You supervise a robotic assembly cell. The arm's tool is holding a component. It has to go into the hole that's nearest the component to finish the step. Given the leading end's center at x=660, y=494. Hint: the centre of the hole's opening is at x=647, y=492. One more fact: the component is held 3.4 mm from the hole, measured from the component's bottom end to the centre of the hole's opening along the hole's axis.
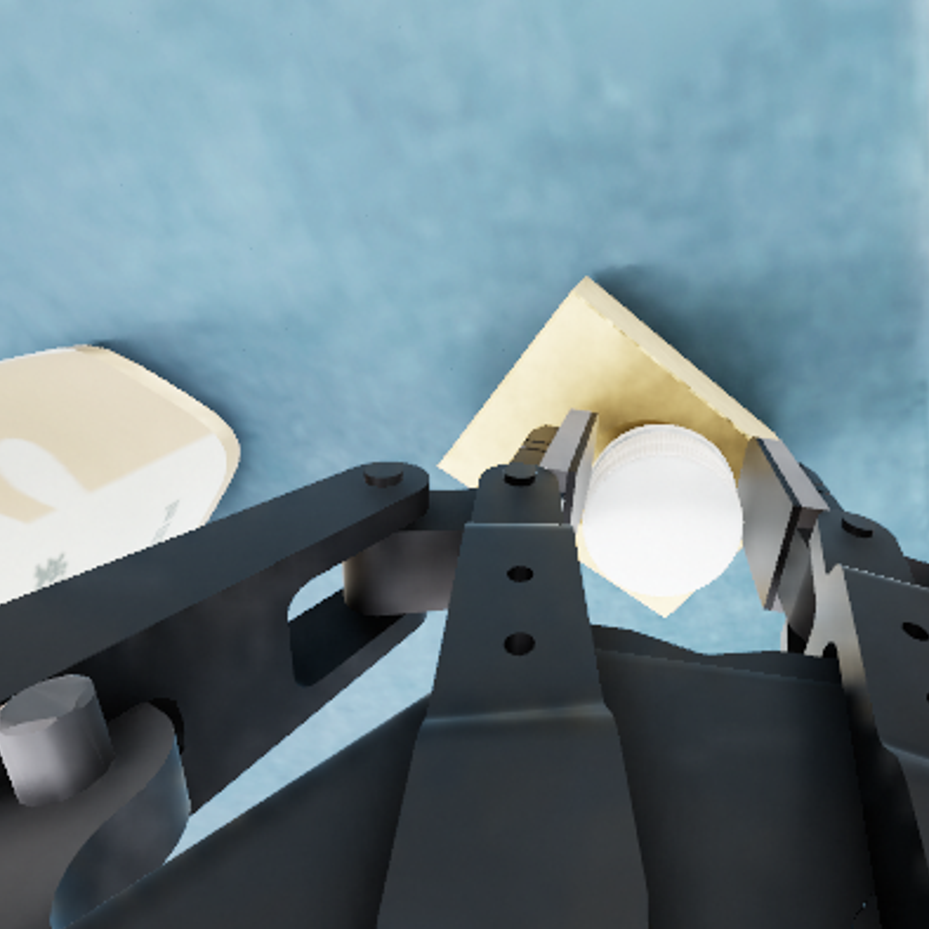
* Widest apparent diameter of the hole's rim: 156 px
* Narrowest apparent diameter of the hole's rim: 136 px
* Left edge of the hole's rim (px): x=570, y=497
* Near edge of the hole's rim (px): x=641, y=420
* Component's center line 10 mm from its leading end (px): x=661, y=511
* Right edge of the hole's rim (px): x=725, y=487
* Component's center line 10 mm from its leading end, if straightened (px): x=662, y=514
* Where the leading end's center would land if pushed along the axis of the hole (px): x=660, y=487

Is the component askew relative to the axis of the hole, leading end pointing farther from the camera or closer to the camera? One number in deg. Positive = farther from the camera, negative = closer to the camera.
5

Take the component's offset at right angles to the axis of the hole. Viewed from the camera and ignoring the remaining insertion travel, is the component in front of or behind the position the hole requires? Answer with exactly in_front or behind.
in_front

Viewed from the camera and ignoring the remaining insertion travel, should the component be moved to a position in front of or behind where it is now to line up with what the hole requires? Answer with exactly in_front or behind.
behind
